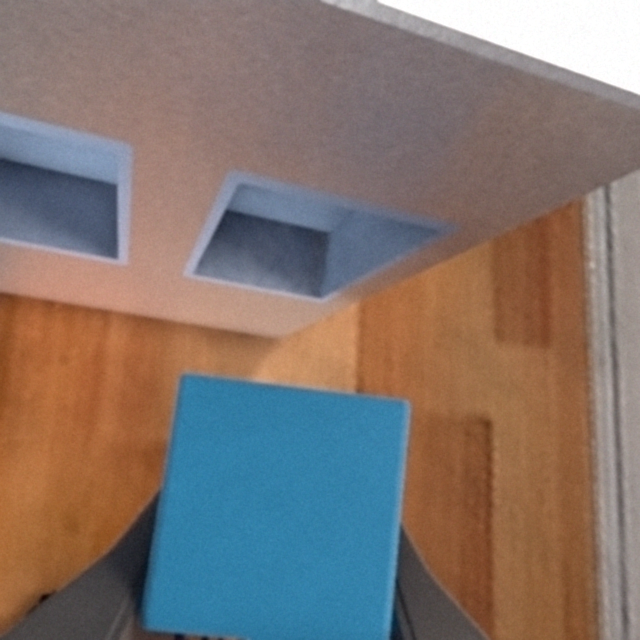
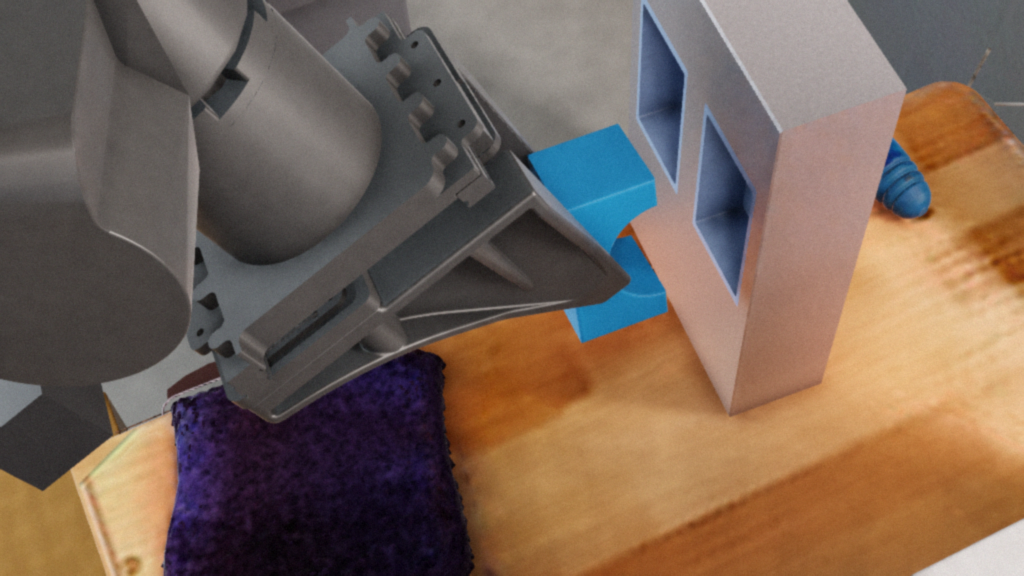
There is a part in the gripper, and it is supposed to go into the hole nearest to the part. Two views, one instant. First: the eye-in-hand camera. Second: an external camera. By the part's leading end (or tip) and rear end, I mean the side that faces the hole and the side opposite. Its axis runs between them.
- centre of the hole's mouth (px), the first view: (291, 256)
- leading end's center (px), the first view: (290, 396)
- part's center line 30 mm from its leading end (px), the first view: (267, 575)
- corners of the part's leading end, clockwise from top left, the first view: (179, 371), (412, 401), (353, 410), (220, 394)
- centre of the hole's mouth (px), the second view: (721, 208)
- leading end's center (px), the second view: (643, 219)
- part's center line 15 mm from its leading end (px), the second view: (600, 235)
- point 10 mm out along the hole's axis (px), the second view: (694, 218)
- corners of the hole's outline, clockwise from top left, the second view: (706, 113), (752, 193), (735, 297), (695, 222)
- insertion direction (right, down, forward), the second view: [0.93, -0.33, 0.14]
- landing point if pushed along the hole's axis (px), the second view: (725, 191)
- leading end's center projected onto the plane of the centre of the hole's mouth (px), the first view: (310, 243)

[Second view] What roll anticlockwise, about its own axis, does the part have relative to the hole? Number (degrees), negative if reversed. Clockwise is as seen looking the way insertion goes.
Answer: 13.9

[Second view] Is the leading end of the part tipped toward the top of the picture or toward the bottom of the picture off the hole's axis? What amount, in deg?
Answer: up, 0.6 degrees

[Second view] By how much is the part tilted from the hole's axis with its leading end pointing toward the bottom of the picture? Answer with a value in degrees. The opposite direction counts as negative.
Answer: -0.6

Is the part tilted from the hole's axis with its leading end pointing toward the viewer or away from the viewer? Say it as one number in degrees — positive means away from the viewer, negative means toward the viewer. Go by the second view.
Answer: -0.5

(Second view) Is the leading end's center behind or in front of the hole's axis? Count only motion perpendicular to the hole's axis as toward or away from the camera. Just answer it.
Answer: in front

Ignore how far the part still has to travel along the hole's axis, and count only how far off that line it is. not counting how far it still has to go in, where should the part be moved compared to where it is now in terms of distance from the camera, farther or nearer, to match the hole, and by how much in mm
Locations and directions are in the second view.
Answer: farther, 9.6 mm

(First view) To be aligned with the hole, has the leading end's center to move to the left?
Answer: yes

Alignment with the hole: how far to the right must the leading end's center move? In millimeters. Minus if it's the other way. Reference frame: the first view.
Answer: -3.2

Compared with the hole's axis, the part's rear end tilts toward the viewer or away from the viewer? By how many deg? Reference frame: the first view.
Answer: away, 0.7 degrees

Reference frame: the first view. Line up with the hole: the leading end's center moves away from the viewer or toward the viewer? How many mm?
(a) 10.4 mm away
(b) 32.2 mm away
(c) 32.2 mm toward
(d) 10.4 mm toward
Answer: a

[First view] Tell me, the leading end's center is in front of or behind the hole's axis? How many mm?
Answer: in front, 10.4 mm
